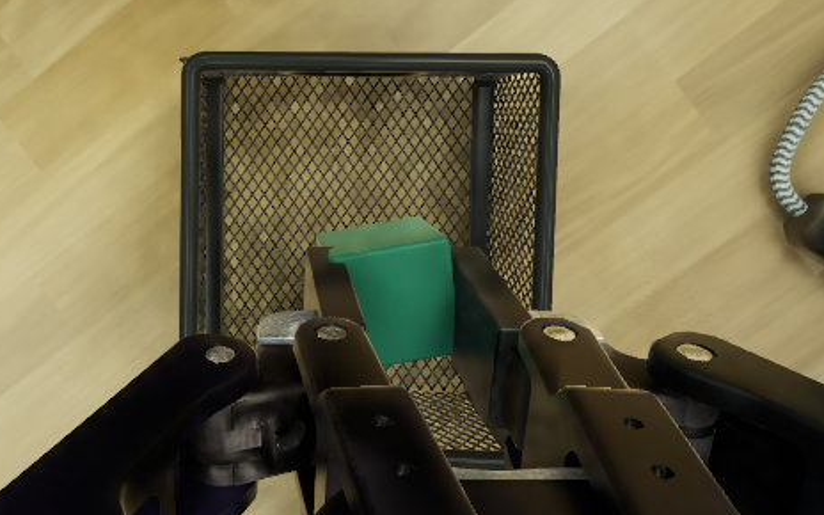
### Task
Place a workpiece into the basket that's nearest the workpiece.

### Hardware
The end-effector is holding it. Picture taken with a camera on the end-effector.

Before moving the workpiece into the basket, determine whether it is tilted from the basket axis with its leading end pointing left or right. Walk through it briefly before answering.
Leading end at (374, 275)
20 mm back along its center line: (390, 300)
If it were straight, that would be at (385, 292)
The difference has a component of 5.3 px right
At about 4.68 px/mm, that's 5.3 / 4.68 = 1.1 mm
Its back end leans asin(1.1 / 20) = 3° that way, so its leading end points left
Answer: left
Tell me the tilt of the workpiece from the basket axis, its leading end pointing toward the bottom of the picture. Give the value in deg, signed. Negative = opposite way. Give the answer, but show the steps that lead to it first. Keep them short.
Leading end at (374, 275)
20 mm back along its center line: (390, 300)
If it were straight, that would be at (385, 292)
The difference has a component of 7.9 px toward the bottom of the picture
At about 4.57 px/mm, that's 7.9 / 4.57 = 1.7 mm
Its back end leans asin(1.7 / 20) = 5° that way, so its leading end points toward the top of the picture
Answer: -5
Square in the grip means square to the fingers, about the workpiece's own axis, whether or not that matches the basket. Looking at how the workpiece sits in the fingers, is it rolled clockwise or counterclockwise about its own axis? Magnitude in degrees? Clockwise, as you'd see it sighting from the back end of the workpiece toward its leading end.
counterclockwise, 9°
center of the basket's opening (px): (363, 263)
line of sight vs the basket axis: 11°
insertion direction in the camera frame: [0.07, -0.07, 1.00]
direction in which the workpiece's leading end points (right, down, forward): [0.01, -0.16, 0.99]
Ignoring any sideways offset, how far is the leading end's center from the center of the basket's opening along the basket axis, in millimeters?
Hard to tell when looking along the axis: roughly 2 to 24 mm. A side view would settle it.
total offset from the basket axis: 0.8 mm
